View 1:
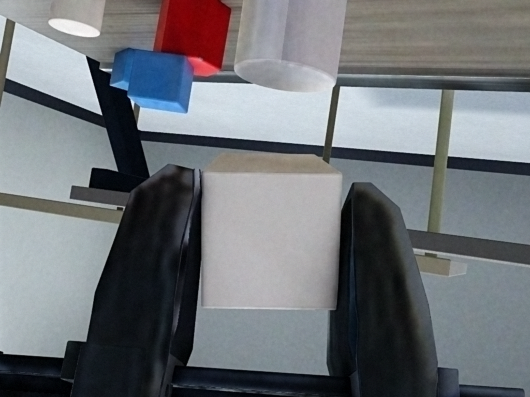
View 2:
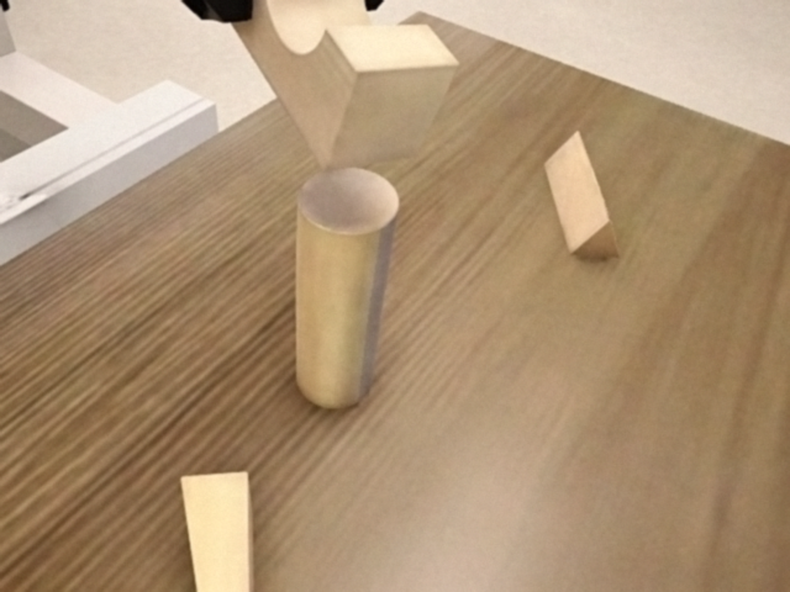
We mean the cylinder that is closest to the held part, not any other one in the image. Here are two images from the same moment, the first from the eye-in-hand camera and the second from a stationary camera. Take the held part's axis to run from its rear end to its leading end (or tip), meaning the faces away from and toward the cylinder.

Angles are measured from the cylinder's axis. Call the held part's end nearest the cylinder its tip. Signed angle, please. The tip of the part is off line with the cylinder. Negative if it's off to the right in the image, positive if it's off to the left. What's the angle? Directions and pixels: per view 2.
12.3°
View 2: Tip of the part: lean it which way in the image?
Right
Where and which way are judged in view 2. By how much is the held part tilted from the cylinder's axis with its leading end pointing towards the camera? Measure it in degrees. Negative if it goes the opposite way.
-6.1
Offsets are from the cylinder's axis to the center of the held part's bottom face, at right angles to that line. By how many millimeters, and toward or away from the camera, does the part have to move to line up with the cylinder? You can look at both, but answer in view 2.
15.0 mm toward the camera.
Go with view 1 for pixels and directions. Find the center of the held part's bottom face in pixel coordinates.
(269, 160)
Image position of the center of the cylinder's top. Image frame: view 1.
(284, 79)
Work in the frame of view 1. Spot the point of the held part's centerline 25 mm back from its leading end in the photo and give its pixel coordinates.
(268, 256)
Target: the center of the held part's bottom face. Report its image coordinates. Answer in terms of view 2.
(319, 84)
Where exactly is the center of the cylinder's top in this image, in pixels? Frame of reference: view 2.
(349, 197)
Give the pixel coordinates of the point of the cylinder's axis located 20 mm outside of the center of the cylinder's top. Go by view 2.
(353, 137)
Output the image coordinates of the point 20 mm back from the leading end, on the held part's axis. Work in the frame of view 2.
(337, 18)
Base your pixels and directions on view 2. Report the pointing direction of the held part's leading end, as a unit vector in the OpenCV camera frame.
[-0.32, 0.57, 0.76]
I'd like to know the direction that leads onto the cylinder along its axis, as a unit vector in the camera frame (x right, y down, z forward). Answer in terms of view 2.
[-0.11, 0.67, 0.73]
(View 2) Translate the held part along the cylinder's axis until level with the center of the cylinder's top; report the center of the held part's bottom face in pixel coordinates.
(317, 164)
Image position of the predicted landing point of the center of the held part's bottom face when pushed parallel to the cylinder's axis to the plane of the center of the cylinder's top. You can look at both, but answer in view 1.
(284, 60)
